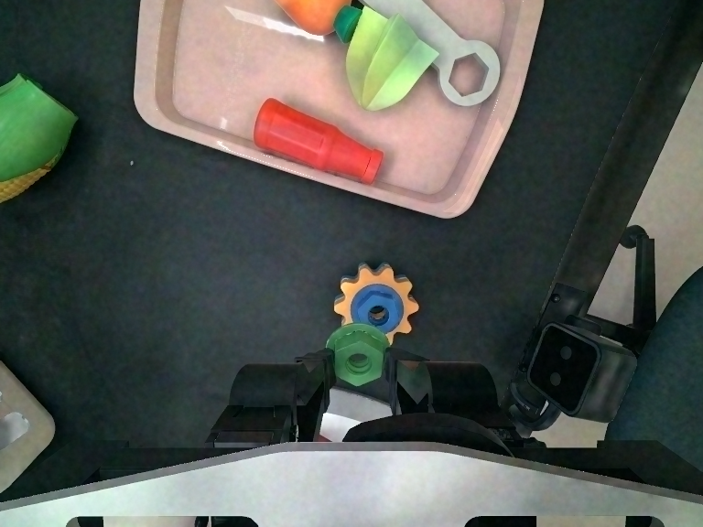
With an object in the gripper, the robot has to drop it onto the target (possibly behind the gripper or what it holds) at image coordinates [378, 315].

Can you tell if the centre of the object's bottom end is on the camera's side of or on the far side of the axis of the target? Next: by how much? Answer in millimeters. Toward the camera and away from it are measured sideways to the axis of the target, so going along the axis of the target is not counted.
6.4 mm to the far side

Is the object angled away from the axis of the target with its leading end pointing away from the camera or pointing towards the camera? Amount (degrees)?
10° towards
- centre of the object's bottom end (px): (358, 350)
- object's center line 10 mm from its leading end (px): (358, 361)
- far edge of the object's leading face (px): (363, 376)
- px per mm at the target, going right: 1.6
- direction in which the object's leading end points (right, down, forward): [-0.01, -0.35, 0.94]
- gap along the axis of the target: 29.8 mm
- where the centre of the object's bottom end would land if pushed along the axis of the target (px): (356, 329)
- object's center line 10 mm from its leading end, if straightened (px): (358, 358)
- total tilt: 10°
